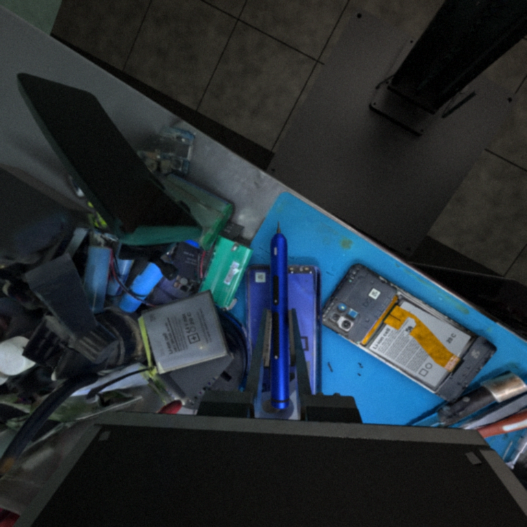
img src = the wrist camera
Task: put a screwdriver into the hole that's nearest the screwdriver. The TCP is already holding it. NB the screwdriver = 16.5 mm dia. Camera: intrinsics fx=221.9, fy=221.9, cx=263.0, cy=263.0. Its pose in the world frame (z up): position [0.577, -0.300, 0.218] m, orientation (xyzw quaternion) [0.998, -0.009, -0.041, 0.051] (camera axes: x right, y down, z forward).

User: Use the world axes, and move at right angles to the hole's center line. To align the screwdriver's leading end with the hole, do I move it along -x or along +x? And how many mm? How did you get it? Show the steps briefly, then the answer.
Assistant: Move right ≈ -7.6 mm, along [1.00, 0.00, -0.04]
Move farther from the camera ≈ 4.3 mm, along [-0.04, 0.00, -1.00]
x: -7.6 × 1.0 + 4.3 × -0.04 = -7.8 mm
Answer: -x, 7.8 mm
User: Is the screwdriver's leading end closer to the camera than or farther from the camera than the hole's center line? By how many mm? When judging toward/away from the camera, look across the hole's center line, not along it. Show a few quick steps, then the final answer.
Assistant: Leading end at [280, 405], hole at [271, 406]
Gap along the axis ≈ 4.2 mm
Pushed straight in, it lands at [280, 409]
Its miss has a component of 3.6 px closer to the camera
Scale that way ≈ 0.86 px/mm
Offset = 3.6 / 0.86 = 4.2 mm
Answer: Closer, 4.2 mm
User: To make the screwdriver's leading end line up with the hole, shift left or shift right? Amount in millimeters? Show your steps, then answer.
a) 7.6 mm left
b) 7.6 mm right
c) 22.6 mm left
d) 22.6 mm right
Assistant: Leading end at [280, 405], hole at [271, 406]
Gap along the axis ≈ 4.2 mm
Pushed straight in, it lands at [280, 409]
Its miss has a component of 8.7 px right
Scale that way ≈ 1.14 px/mm
Offset = 8.7 / 1.14 = 7.6 mm
Answer: a
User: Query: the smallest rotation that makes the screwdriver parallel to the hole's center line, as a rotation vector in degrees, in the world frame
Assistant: [13, 0, 0]
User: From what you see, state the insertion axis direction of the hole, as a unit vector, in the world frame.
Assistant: [0.00, -1.00, 0.00]
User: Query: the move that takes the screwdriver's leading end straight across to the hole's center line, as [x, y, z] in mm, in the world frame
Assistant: [-7.8, 0.0, -4.0]
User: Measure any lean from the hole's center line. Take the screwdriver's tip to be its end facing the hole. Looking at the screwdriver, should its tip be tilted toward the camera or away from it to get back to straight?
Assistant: away
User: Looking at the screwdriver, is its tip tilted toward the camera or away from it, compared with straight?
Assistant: toward
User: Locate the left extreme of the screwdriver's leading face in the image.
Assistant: [270, 405]
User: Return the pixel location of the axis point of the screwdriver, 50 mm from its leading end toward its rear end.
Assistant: [279, 345]
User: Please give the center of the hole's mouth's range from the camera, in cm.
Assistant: 23.4 cm
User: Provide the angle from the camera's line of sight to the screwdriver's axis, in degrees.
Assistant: 64°
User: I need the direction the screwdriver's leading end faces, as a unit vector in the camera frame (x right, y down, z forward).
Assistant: [0.00, 0.99, -0.12]
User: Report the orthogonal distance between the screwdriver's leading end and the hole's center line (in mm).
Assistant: 8.7 mm
